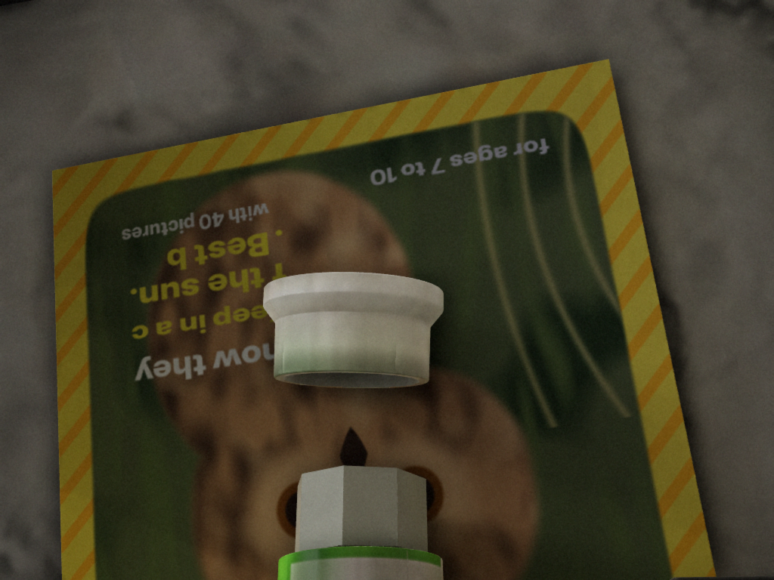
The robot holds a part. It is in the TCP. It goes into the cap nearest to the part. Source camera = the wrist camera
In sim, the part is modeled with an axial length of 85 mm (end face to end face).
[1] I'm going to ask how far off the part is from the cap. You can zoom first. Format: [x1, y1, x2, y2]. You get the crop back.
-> [220, 260, 540, 580]
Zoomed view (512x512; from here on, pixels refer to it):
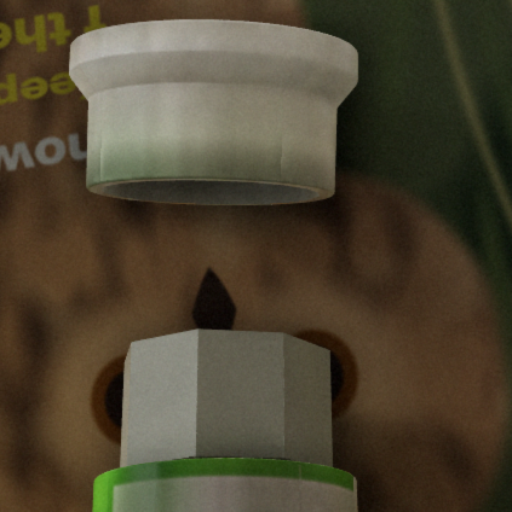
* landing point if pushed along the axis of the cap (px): [229, 193]
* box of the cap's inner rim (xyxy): [101, 180, 317, 203]

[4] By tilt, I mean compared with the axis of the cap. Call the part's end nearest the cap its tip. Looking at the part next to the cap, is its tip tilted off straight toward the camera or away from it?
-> Its tip is tilted off away from the camera.

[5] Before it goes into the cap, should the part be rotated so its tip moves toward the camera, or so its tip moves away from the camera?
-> It should be rotated so its tip moves toward the camera.
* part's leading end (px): [225, 355]
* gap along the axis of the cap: 19 mm

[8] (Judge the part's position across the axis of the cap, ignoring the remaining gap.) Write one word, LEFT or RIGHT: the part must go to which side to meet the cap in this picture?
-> LEFT

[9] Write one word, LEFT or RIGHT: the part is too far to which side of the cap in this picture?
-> RIGHT
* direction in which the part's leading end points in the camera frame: [-0.01, -0.90, 0.45]
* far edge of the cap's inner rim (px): [211, 203]
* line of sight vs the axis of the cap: 83.9°
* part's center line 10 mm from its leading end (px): [225, 445]
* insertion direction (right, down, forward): [0.02, -0.98, 0.21]
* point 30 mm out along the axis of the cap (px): [203, 460]
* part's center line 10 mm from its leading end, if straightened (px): [223, 446]
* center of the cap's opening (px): [210, 192]
